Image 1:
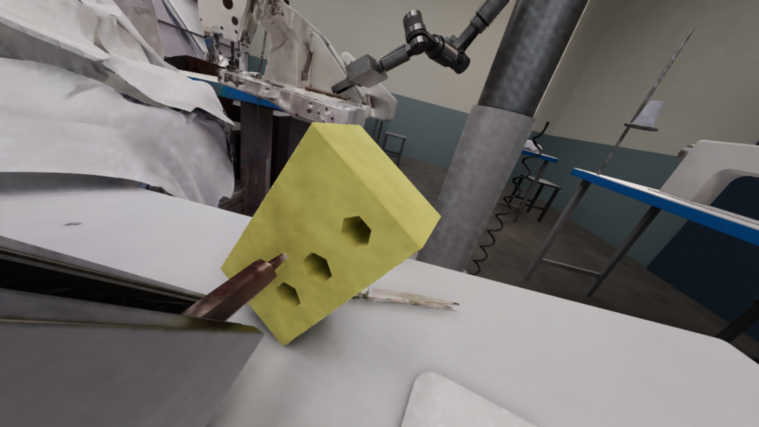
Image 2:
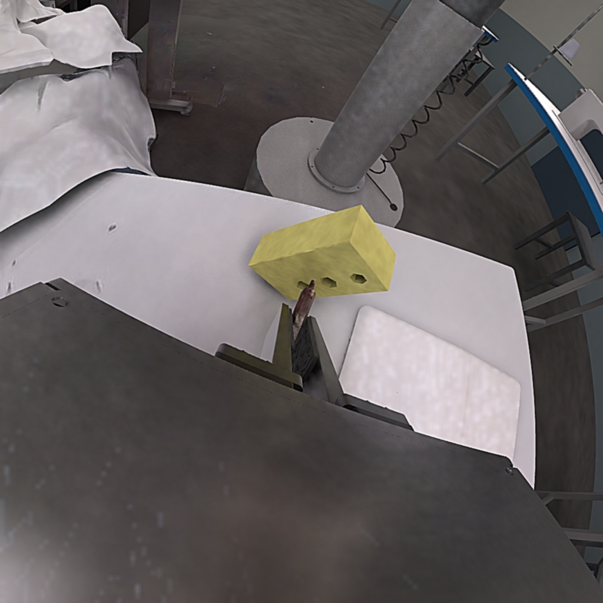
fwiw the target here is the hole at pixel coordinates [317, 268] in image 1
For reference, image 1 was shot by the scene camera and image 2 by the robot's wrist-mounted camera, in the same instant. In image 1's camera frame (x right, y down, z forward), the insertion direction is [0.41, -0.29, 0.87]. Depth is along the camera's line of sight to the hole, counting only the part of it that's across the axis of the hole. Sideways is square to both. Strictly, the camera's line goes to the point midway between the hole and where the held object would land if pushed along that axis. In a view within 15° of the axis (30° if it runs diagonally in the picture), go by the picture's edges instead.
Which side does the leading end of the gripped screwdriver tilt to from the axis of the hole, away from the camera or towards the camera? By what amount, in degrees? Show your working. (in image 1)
Leading end at (285,255)
20 mm back along its center line: (223,303)
If it were straight, that would be at (221,293)
The difference has a component of 4.7 px away from the camera
At about 2.03 px/mm, that's 4.7 / 2.03 = 2.3 mm
Its back end leans asin(2.3 / 20) = 7° that way, so its leading end points towards the camera
=> 7° towards

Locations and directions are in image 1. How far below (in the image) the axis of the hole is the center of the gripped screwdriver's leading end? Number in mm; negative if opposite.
-8.9

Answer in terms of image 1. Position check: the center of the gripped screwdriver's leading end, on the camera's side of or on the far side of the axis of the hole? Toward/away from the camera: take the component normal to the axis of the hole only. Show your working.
Image 1: leading end at (285,255), hole at (317,268)
Image 2: leading end at (313,280), hole at (328,282)
Let g be the gap along the axis, d the offset away from image 1's camera, and s the offset downward in image 1
s ≈ -8.9 mm
In image 1 it looks 5.3 mm out along the axis: 0.76 g + 0.65 d + 0.05 s = 5.3
In image 2 it looks -8.4 mm across the axis (right is positive): -0.8 d + 0.61 s = -8.4
Solving: g = 4.4 mm, d = 3.7 mm
=> Far side

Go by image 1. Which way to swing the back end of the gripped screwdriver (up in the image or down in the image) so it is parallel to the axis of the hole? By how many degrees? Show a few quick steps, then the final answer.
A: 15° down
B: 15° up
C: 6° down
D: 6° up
Leading end at (285,255)
20 mm back along its center line: (223,303)
If it were straight, that would be at (221,293)
The difference has a component of 8.8 px down in the image
At about 4.16 px/mm, that's 8.8 / 4.16 = 2.1 mm
Its back end leans asin(2.1 / 20) = 6° that way, so its leading end points up in the image
=> D
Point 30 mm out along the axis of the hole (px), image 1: (226,338)
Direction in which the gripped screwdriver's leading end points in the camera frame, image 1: [0.43, -0.43, 0.79]
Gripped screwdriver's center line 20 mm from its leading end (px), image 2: (301,311)
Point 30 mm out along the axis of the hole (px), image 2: (312,327)
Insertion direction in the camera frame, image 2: [0.33, -0.85, 0.42]
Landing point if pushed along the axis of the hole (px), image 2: (316,273)
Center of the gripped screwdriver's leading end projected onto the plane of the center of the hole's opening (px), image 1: (295,249)

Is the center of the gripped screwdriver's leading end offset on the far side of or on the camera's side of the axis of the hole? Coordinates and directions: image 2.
Camera's side
